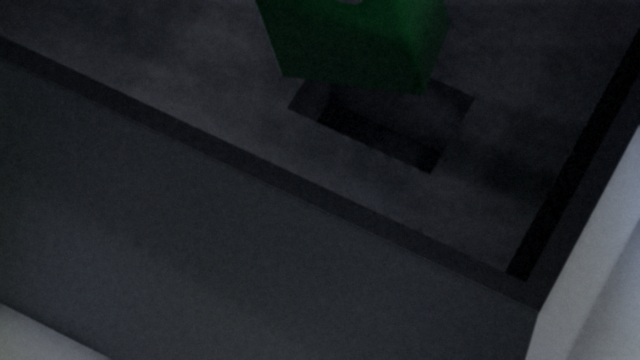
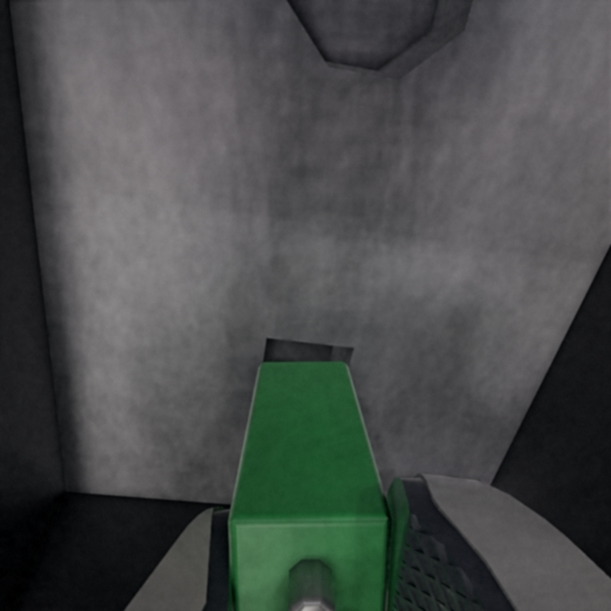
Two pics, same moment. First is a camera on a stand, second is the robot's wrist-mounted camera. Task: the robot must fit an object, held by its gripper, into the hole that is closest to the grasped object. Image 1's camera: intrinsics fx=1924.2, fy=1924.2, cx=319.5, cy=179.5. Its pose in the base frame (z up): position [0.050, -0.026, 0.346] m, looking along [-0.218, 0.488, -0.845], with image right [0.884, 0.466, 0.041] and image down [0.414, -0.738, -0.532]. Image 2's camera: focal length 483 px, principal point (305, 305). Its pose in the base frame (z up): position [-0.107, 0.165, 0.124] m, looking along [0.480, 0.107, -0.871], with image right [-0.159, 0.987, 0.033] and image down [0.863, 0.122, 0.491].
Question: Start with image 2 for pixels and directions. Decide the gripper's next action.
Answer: Swing the object's tail end 15° away from the camera, pivoting on its leading end. Turn it 9° clockwise, as seen from its tail end. Shift the object 4.4 mm away from the camera. Then push it straight in.

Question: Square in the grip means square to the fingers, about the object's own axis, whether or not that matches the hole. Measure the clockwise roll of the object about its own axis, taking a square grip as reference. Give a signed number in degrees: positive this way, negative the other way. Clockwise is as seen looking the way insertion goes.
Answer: 0
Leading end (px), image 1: (366, 51)
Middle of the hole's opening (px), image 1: (381, 103)
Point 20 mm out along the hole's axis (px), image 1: (388, 44)
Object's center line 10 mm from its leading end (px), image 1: (356, 18)
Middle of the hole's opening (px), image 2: (300, 395)
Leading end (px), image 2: (303, 423)
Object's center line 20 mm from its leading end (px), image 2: (305, 477)
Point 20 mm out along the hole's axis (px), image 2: (302, 455)
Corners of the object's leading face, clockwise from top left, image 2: (258, 360), (347, 359), (344, 482), (261, 483)
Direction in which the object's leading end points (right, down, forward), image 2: [-0.02, -0.25, 0.97]
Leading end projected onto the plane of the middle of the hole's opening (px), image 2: (301, 381)
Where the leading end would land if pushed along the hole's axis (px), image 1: (361, 95)

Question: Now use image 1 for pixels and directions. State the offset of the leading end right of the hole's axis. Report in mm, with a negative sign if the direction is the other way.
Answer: -4.2
